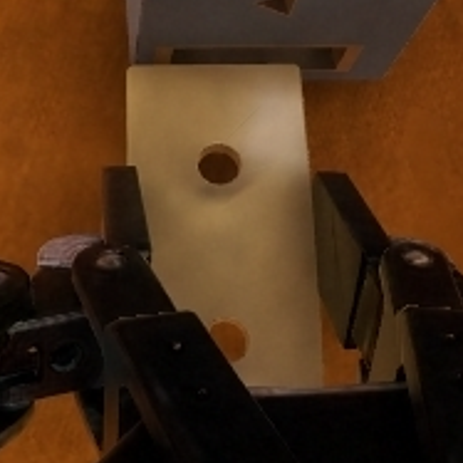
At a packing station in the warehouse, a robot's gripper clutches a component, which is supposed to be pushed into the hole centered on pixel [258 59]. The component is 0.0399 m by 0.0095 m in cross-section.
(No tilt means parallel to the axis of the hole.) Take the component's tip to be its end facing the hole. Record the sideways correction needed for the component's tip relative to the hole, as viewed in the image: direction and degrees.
Left, 3°

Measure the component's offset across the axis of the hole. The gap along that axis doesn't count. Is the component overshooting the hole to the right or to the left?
left

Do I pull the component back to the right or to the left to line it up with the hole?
right

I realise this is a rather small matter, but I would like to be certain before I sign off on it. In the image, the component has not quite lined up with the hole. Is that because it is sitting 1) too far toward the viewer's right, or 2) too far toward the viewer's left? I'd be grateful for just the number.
2

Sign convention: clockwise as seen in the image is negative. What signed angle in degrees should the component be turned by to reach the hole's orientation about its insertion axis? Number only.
-5

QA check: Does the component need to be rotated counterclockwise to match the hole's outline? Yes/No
No

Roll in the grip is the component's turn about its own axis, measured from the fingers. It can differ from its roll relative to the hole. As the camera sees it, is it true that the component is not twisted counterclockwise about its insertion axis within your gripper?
No

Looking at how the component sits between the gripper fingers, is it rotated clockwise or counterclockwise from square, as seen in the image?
Counterclockwise

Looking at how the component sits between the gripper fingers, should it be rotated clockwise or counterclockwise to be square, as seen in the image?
Clockwise
